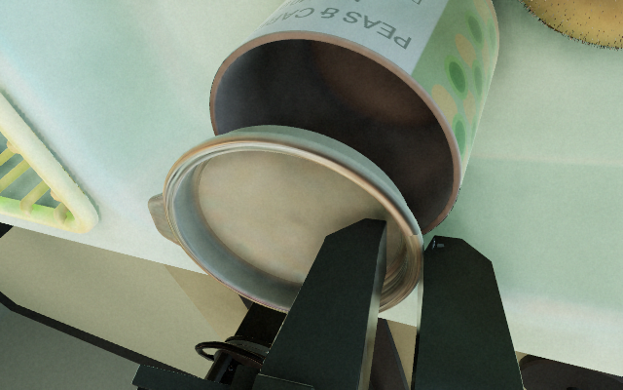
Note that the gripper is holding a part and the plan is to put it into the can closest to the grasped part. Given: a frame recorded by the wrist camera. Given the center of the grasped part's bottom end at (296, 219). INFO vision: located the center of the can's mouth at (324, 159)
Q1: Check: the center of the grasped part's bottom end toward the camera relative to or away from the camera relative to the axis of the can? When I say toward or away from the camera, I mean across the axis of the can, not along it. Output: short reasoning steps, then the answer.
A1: Leading end at (296, 219), can at (324, 159)
Gap along the axis ≈ 7.7 mm
Pushed straight in, it lands at (309, 198)
Its miss has a component of 41.5 px away from the camera
Scale that way ≈ 2.49 px/mm
Offset = 41.5 / 2.49 = 16.7 mm
Answer: Away
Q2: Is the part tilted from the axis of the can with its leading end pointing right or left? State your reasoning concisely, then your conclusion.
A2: Leading end at (296, 219)
10 mm back along its center line: (285, 249)
If it were straight, that would be at (279, 249)
The difference has a component of 4.8 px right
At about 4.12 px/mm, that's 4.8 / 4.12 = 1.2 mm
Its rear end leans asin(1.2 / 10) = 7° that way, so its leading end points left
Answer: Left
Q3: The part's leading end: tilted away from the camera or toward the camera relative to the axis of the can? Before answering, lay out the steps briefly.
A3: Leading end at (296, 219)
10 mm back along its center line: (285, 249)
If it were straight, that would be at (279, 249)
The difference has a component of 2.4 px toward the camera
At about 2.01 px/mm, that's 2.4 / 2.01 = 1.2 mm
Its rear end leans asin(1.2 / 10) = 7° that way, so its leading end points away from the camera
Answer: Away
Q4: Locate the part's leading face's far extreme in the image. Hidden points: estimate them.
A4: (266, 272)
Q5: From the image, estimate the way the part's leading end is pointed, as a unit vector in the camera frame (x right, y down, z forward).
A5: [0.26, -0.68, 0.69]
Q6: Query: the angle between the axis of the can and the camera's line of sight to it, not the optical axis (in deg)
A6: 48°
